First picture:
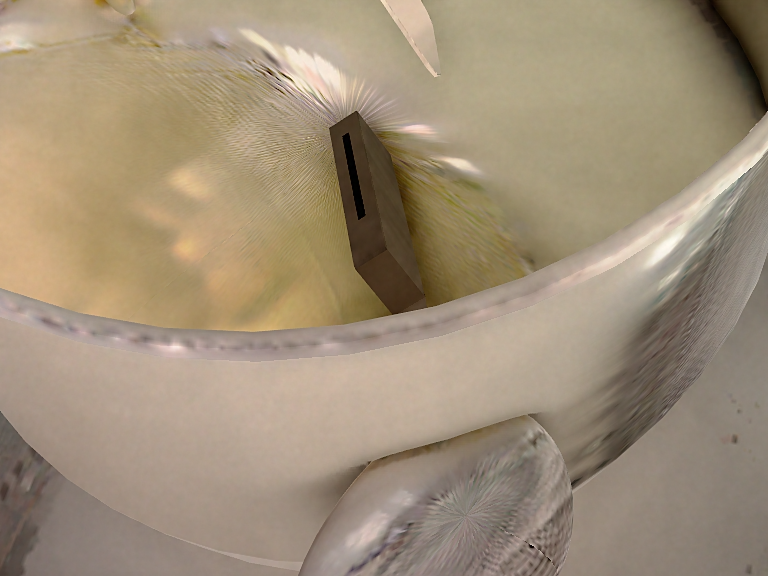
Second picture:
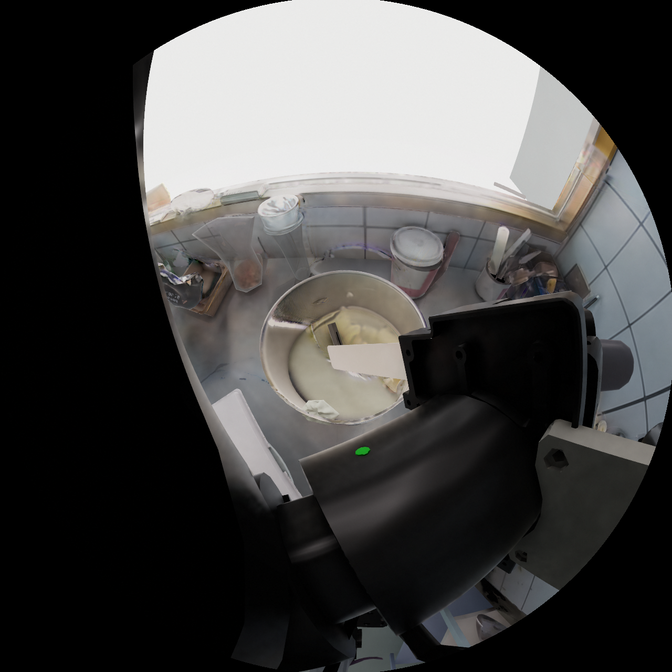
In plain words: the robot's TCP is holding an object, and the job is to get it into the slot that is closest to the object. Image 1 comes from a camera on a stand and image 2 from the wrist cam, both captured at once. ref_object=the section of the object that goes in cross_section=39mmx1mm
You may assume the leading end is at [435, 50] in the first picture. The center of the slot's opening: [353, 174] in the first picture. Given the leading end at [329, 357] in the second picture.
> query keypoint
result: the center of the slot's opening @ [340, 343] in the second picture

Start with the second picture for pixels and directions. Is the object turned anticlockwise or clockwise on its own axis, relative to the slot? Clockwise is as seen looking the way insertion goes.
clockwise
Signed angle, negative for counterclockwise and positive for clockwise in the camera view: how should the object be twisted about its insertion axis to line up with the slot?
-3°
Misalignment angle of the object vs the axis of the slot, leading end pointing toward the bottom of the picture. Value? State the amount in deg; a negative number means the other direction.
-3
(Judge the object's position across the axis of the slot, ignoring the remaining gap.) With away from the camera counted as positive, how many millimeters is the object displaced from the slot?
-25.4 mm
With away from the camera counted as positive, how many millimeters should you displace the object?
25.4 mm
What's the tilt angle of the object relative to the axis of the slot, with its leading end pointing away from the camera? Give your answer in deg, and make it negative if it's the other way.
0
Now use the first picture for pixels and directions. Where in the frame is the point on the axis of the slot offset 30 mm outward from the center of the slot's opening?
[278, 79]
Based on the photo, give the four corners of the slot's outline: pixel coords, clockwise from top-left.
[342, 136], [348, 132], [365, 215], [358, 220]
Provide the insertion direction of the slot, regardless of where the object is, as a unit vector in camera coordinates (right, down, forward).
[0.54, 0.67, 0.51]
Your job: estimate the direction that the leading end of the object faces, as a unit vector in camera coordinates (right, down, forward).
[0.53, 0.70, 0.48]
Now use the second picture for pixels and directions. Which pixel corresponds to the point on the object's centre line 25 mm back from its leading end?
[336, 357]
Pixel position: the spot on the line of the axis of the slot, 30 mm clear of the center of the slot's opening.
[348, 341]
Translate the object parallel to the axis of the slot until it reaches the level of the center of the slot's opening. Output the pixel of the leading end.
[327, 357]
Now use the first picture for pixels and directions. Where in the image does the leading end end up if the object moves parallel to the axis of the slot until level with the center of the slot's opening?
[453, 76]
